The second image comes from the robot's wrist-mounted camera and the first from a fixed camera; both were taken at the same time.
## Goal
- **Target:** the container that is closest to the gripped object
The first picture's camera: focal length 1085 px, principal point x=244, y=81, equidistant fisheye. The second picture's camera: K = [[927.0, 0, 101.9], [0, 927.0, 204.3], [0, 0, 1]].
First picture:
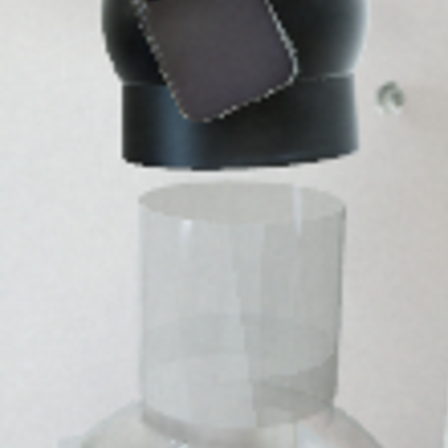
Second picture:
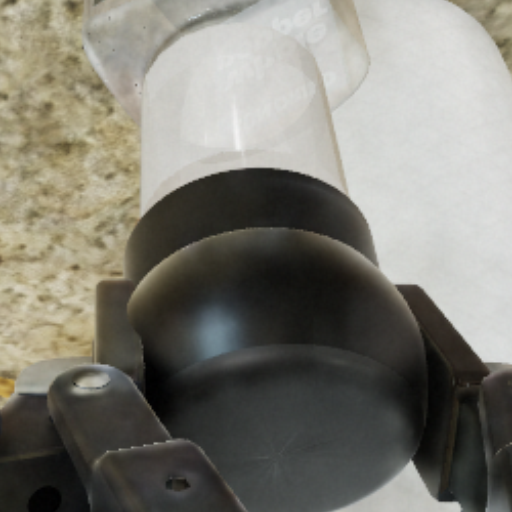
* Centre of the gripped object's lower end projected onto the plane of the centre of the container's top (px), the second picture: x=242, y=226
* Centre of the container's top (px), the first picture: x=241, y=200
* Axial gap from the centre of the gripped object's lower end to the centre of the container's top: 0.0098 m
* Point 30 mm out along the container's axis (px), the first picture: x=245, y=51
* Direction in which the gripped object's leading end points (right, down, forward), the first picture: [0.04, 1.00, 0.07]
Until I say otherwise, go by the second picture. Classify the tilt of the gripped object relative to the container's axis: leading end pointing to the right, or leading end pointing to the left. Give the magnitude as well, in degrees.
2° left
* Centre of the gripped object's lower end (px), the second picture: x=246, y=263
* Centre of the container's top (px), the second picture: x=245, y=227
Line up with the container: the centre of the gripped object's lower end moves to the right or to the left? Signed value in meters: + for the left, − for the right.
-0.0005
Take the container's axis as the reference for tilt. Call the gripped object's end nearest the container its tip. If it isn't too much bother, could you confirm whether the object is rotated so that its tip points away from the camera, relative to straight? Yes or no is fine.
Yes
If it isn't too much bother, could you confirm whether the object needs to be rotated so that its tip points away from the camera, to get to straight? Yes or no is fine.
No
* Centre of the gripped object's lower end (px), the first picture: x=241, y=152
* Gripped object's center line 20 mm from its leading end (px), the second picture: x=259, y=342
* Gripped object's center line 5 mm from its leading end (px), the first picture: x=240, y=127
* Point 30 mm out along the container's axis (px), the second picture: x=258, y=349
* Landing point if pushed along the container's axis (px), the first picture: x=240, y=200
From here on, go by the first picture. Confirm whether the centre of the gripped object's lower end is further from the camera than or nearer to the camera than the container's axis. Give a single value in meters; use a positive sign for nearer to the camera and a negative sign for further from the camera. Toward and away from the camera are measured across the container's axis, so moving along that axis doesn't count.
0.0005
